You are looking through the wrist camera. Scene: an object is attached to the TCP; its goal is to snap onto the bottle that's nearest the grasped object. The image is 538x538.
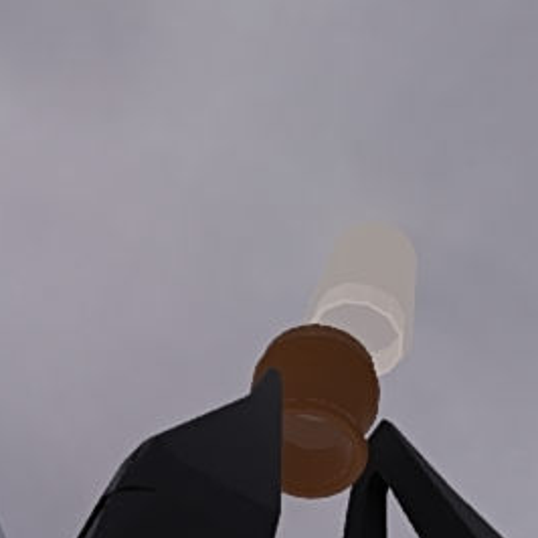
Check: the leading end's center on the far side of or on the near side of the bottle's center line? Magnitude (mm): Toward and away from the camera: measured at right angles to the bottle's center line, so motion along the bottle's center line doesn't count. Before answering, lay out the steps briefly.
Leading end at (317, 374), bottle at (355, 340)
Gap along the axis ≈ 18.1 mm
Pushed straight on, it lands at (328, 341)
Its miss has a component of 8.2 px to the far side
Scale that way ≈ 2.2 px/mm
Offset = 8.2 / 2.2 = 3.7 mm
Answer: far side, 3.7 mm
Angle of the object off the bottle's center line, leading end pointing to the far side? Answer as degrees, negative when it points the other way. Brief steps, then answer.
Leading end at (317, 374)
30 mm back along its center line: (307, 443)
If it were straight, that would be at (294, 447)
The difference has a component of 6.8 px to the near side
At about 2.55 px/mm, that's 6.8 / 2.55 = 2.7 mm
Its rear end leans asin(2.7 / 30) = 5° that way, so its leading end points to the far side
Answer: 5
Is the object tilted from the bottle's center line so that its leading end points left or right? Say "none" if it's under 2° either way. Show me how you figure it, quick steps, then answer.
Leading end at (317, 374)
30 mm back along its center line: (307, 443)
If it were straight, that would be at (294, 447)
The difference has a component of 11.0 px right
At about 3.64 px/mm, that's 11.0 / 3.64 = 3.0 mm
Its rear end leans asin(3.0 / 30) = 6° that way, so its leading end points left
Answer: left
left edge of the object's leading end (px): (261, 360)
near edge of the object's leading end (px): (329, 325)
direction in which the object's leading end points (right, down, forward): [0.10, -0.33, 0.94]
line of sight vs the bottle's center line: 38°
